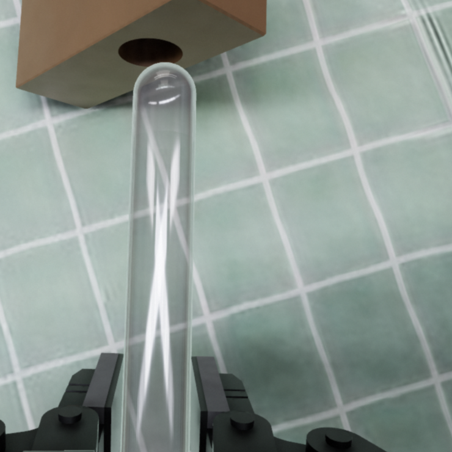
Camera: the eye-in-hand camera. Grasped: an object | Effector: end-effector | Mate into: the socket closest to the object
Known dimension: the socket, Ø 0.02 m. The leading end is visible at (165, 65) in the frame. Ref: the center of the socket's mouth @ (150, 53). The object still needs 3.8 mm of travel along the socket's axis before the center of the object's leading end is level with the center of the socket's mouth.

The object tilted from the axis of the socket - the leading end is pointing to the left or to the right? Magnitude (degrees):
Left, 1 degree

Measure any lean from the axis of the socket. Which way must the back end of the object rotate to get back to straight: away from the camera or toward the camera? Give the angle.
Away from the camera, 2°

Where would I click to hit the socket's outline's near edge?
(150, 38)

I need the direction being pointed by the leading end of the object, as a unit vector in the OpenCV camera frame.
[0.03, -0.99, 0.14]

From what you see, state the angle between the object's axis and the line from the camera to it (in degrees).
65 degrees

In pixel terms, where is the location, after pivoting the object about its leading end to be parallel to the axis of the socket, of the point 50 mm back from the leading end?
(158, 225)

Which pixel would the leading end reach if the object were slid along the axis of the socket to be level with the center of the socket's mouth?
(165, 53)
